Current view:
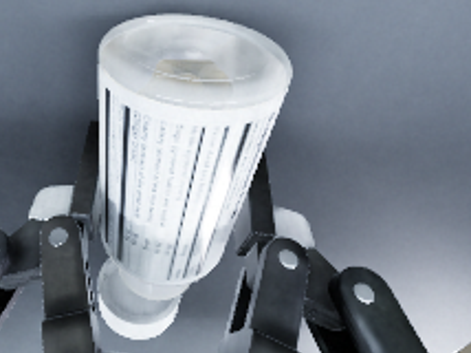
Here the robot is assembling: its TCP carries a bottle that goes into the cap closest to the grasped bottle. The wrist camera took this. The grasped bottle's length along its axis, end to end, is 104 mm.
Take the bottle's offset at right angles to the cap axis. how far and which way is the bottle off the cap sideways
6 mm right
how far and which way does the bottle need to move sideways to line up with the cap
6 mm left
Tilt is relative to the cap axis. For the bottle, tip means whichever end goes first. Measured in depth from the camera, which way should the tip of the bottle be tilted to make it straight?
Toward the camera
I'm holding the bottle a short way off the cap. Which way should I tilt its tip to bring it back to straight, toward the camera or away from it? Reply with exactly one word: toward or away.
toward
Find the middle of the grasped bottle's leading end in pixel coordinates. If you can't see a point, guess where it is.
x=155, y=262
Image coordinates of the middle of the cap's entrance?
x=139, y=281
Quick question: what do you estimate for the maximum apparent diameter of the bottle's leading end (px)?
77 px
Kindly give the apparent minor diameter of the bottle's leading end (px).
69 px
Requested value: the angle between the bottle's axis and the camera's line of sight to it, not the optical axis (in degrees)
31°
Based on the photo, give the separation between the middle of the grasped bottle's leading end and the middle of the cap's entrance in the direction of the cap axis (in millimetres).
14 mm
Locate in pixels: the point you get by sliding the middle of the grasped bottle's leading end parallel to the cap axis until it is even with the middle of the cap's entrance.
x=152, y=279
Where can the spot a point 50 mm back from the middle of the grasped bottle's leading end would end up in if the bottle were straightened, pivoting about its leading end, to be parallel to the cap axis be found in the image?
x=169, y=180
